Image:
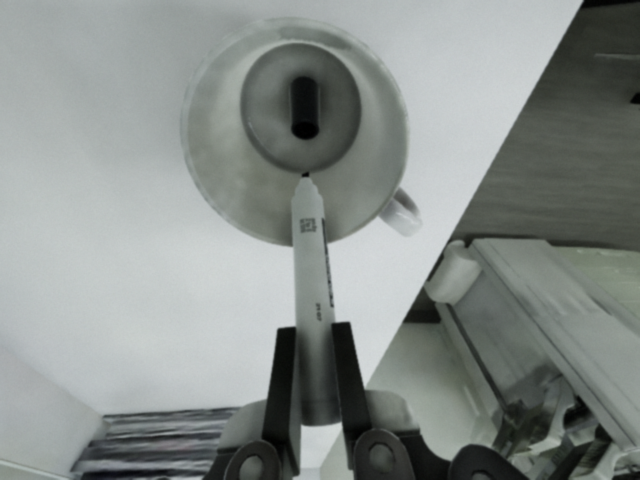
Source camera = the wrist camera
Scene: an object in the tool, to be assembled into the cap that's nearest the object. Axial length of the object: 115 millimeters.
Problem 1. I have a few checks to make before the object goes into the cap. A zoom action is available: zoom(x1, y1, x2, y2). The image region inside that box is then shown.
zoom(230, 80, 380, 230)
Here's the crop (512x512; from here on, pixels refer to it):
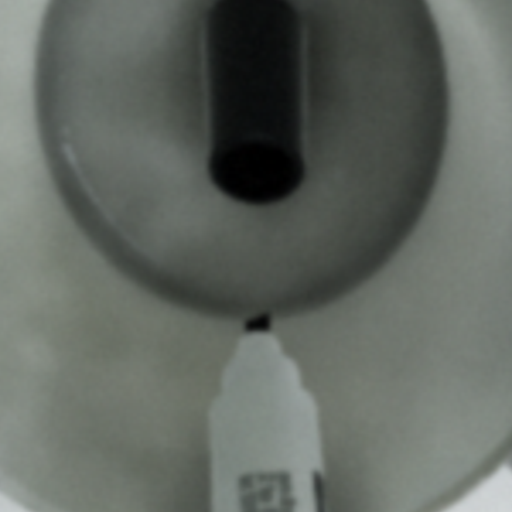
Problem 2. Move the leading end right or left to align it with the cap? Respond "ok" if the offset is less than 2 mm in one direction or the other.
ok
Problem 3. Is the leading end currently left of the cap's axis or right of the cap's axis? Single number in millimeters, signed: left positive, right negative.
0
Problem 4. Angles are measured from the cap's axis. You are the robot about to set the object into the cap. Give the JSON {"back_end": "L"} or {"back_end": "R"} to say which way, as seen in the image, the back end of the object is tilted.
{"back_end": "R"}
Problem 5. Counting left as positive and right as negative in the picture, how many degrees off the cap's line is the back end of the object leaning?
-3°
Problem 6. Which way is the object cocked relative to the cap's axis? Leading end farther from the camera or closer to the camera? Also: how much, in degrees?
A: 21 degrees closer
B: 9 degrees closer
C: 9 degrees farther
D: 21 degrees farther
C
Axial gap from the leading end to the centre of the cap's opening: 27 mm
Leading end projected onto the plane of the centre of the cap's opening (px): (258, 187)
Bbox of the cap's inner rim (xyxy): [218, 141, 295, 198]
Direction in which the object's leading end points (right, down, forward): [-0.08, -0.88, 0.47]
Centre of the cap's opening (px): (257, 171)
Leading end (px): (259, 318)
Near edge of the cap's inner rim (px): (256, 140)
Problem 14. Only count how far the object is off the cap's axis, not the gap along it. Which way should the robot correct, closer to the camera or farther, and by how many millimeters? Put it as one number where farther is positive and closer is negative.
-4 mm
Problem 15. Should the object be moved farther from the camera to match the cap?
No
